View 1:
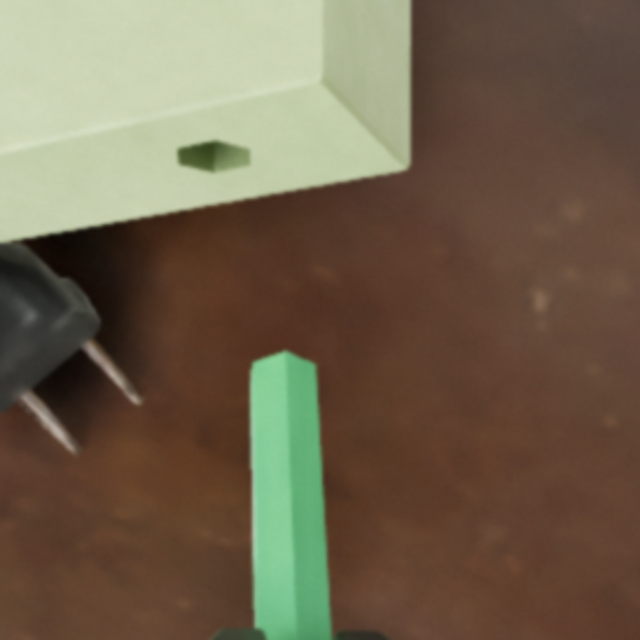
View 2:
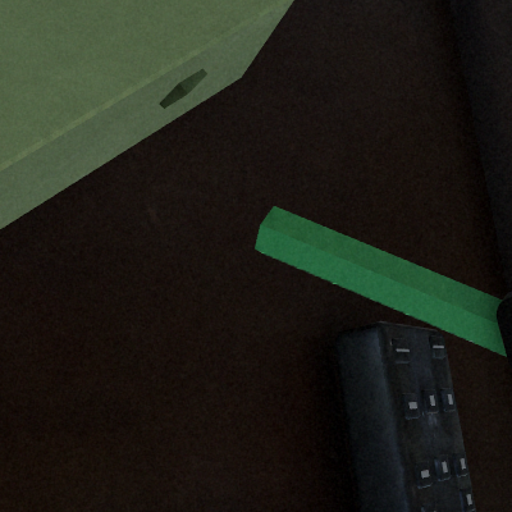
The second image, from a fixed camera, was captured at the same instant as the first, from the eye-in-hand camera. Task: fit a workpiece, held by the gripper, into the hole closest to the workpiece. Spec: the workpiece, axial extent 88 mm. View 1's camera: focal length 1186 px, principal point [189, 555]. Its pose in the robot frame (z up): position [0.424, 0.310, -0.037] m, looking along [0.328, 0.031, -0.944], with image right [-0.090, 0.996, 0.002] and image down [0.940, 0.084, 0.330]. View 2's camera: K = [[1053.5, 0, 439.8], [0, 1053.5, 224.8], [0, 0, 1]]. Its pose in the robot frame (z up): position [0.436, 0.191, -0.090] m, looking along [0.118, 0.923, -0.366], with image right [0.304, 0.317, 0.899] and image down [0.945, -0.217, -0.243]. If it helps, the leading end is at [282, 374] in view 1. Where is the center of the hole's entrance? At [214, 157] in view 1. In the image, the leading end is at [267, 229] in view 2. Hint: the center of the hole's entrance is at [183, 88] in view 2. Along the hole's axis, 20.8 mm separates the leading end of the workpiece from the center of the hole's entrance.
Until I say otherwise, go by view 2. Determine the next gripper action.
Swing the workpiece's back end 26 degrees left and 17 degrees to the far side, pivoting on its leading end. Move the workpiece 4 mm right and 12 mm to the near side. Then slide it straight in.
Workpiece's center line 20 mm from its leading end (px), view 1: [288, 522]
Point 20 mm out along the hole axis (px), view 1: [212, 348]
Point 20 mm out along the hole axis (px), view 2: [280, 203]
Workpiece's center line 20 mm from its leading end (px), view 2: [392, 281]
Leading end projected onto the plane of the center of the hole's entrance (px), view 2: [173, 118]
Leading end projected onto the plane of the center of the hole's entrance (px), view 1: [284, 189]
